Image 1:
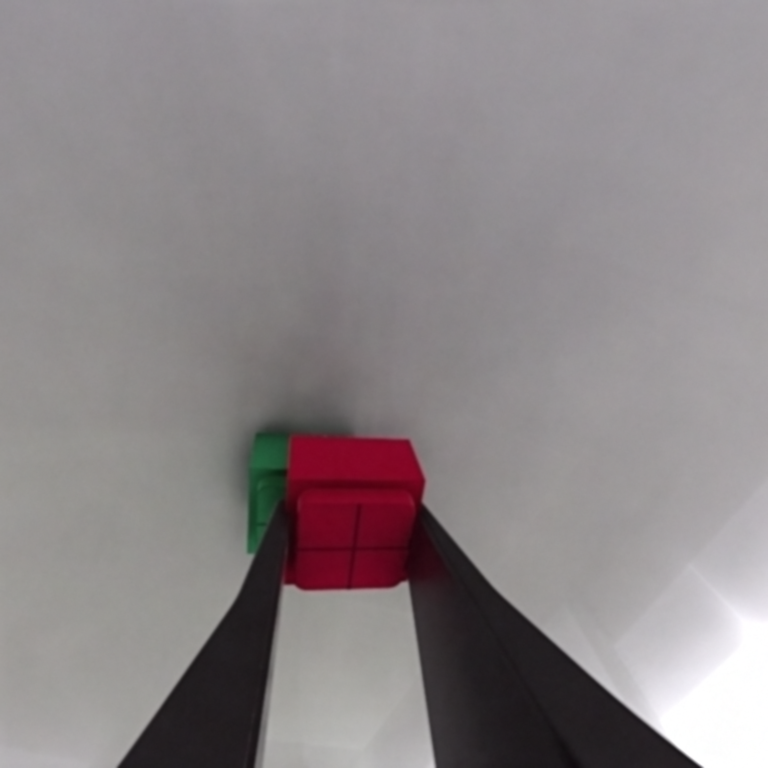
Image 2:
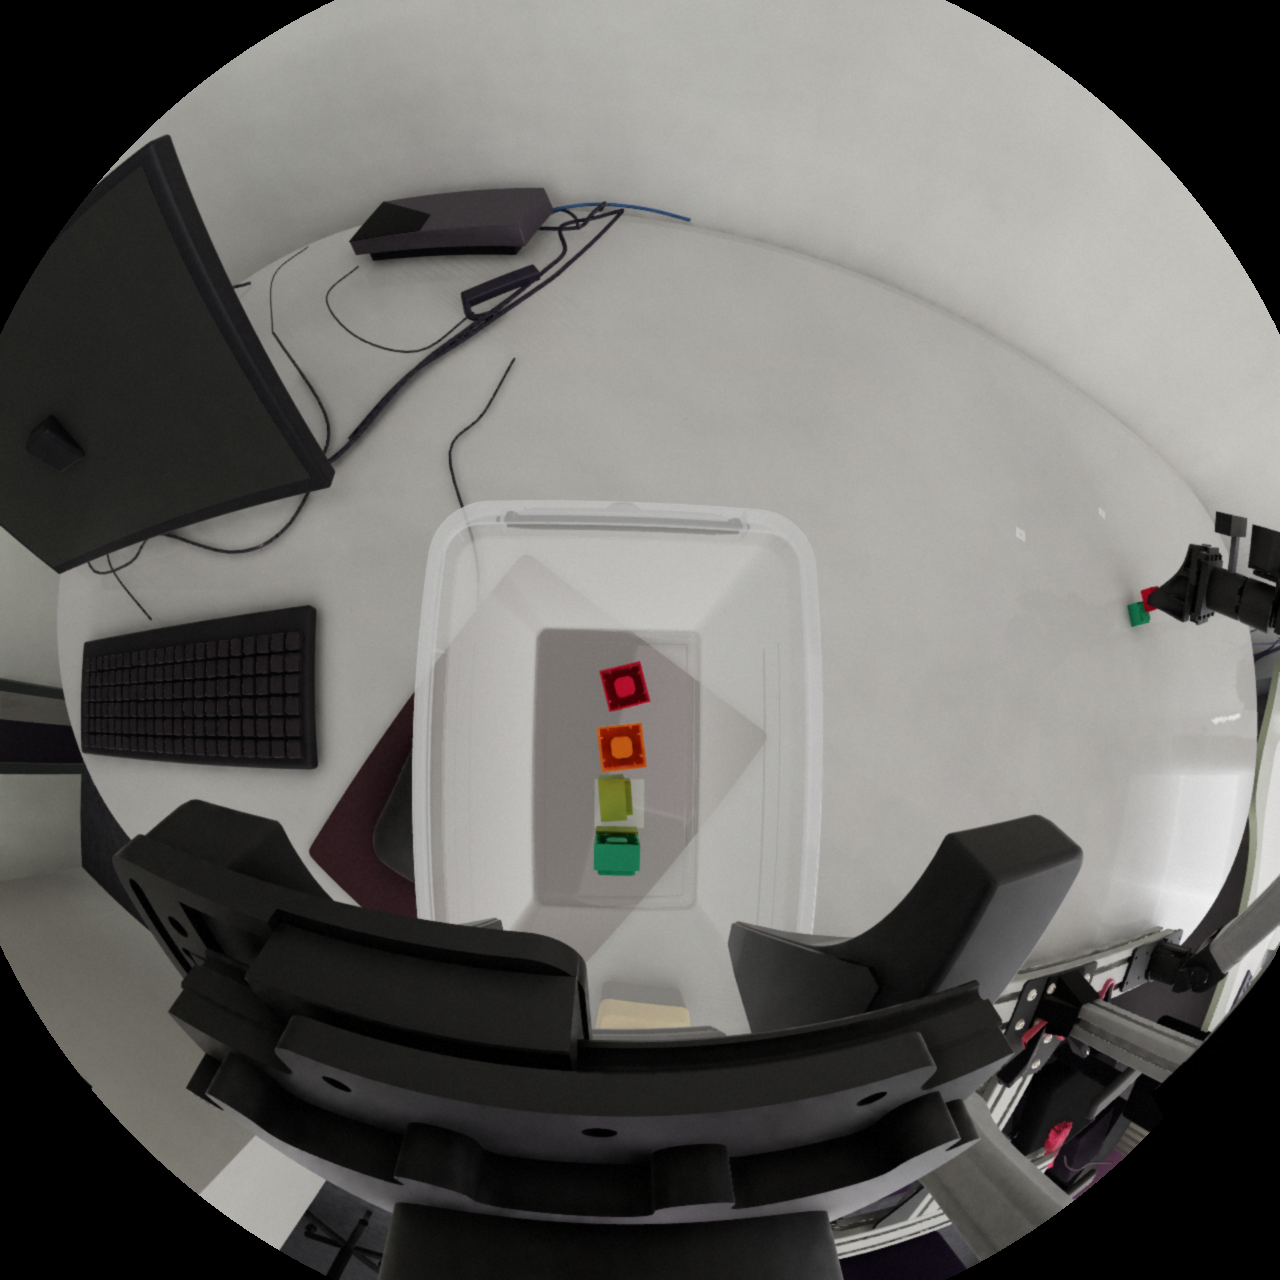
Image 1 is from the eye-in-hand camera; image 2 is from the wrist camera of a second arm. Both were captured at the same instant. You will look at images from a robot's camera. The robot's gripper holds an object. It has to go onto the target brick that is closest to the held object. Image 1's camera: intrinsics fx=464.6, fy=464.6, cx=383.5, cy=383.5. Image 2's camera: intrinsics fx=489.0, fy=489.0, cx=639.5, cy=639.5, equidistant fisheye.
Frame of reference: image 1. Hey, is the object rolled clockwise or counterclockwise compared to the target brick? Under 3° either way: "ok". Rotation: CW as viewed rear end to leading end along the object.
ok

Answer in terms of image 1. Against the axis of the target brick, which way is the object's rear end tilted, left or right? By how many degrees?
0.3° left

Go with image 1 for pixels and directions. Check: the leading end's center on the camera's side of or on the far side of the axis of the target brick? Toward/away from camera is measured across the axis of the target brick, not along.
camera's side

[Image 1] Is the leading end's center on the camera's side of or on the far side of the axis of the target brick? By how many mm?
13.2 mm to the camera's side

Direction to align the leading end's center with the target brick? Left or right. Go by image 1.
left

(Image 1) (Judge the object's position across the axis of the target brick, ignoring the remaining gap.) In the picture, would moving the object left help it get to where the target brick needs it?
Yes
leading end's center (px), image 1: [346, 486]
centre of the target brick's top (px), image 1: [303, 524]
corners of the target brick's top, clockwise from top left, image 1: [256, 485], [354, 487], [344, 559], [253, 560]
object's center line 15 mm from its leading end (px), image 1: [350, 522]
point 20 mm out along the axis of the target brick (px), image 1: [303, 579]
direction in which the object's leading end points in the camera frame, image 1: [-0.15, -0.40, 0.90]
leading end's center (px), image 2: [1147, 600]
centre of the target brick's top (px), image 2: [1145, 611]
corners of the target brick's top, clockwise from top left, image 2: [1140, 603], [1147, 602], [1151, 620], [1144, 621]
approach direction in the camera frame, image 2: [-0.05, 0.17, 0.98]
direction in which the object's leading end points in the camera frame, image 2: [-0.04, 0.19, 0.98]
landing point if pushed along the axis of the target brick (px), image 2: [1146, 601]
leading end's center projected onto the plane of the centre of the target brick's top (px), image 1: [345, 483]
